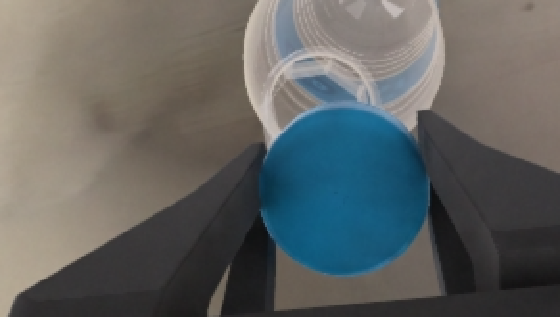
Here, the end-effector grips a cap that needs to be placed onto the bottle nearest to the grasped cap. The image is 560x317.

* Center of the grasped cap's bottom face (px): (346,181)
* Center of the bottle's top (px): (313,121)
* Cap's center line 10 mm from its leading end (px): (343,190)
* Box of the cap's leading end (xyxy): [266, 100, 426, 258]
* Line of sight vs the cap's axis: 10.7°
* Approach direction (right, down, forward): [0.11, -0.35, 0.93]
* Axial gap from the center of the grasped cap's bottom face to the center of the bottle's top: 33.0 mm
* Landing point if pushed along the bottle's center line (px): (359,130)
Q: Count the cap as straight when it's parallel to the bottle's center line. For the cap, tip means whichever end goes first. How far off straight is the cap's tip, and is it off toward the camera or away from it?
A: 11.6°, away from the camera
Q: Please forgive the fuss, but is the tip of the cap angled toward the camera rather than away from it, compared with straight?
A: No
